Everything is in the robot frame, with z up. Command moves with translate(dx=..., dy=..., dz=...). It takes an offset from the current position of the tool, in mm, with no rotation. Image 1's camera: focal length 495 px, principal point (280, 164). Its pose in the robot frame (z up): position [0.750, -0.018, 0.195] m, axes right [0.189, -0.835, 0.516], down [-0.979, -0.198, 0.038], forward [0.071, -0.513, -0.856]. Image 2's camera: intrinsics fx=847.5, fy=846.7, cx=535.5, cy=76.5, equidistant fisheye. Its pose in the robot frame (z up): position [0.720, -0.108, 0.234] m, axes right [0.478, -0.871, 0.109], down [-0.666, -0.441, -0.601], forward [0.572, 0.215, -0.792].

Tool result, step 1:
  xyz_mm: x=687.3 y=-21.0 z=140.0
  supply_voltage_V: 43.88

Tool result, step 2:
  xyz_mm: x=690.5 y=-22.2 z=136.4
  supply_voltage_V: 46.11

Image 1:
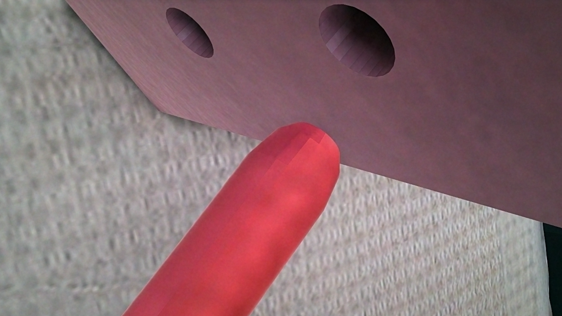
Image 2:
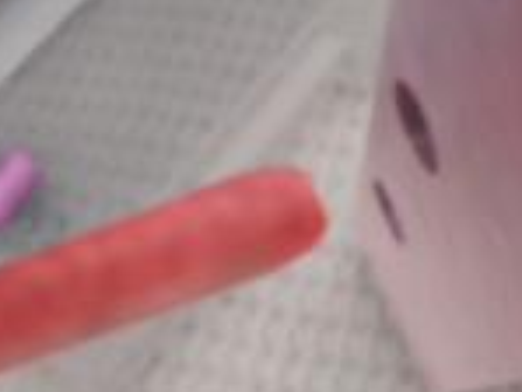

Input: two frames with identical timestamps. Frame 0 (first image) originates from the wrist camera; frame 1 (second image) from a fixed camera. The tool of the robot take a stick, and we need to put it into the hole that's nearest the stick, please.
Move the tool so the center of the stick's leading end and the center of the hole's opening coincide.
translate(dx=18.6, dy=-4.7, dz=-0.7)
